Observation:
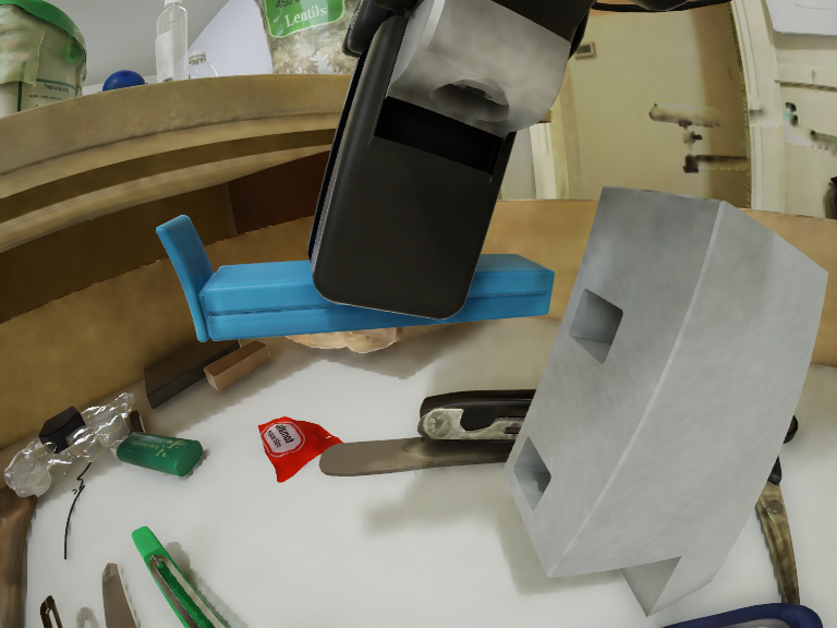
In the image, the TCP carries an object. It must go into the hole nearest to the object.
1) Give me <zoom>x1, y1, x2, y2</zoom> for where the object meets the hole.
<zoom>430, 170, 650, 390</zoom>
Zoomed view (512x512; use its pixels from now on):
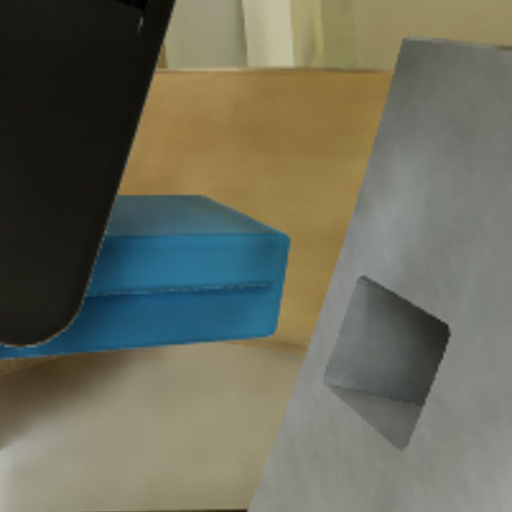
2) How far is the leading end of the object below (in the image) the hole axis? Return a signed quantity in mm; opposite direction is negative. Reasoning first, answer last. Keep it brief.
Leading end at [240, 262], hole at [381, 357]
Gap along the axis ≈ 15.0 mm
Pushed straight in, it lands at [392, 300]
Its miss has a component of 58.0 px up in the image
Scale that way ≈ 11.78 px/mm
Offset = 58.0 / 11.78 = 4.9 mm
=> -4.9
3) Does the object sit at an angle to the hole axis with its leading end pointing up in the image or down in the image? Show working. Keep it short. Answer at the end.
Leading end at [240, 262]
10 mm back along its center line: [127, 265]
If it were straight, that would be at [123, 233]
The difference has a component of 30.5 px down in the image
At about 13.34 px/mm, that's 30.5 / 13.34 = 2.3 mm
Its back end leans asin(2.3 / 10) = 13° that way, so its leading end points up in the image
=> up
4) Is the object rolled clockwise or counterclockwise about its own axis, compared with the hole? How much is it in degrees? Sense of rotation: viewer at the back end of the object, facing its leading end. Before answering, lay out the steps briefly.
Across its leading end, its midline runs from [234, 310] to [247, 211]
Matched to the hole, that would run from [234, 311] to [247, 211]
So it's rolled about 1° clockwise
=> clockwise, 1 degree
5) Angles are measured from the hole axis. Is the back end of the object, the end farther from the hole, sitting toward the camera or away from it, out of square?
Toward the camera
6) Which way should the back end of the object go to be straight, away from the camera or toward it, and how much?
Away from the camera, 8 degrees.
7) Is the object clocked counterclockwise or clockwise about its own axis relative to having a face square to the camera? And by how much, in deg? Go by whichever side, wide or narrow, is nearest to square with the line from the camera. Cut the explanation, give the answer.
clockwise, 18 degrees
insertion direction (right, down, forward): [0.97, 0.19, 0.18]
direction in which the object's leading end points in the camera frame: [0.96, -0.06, 0.28]
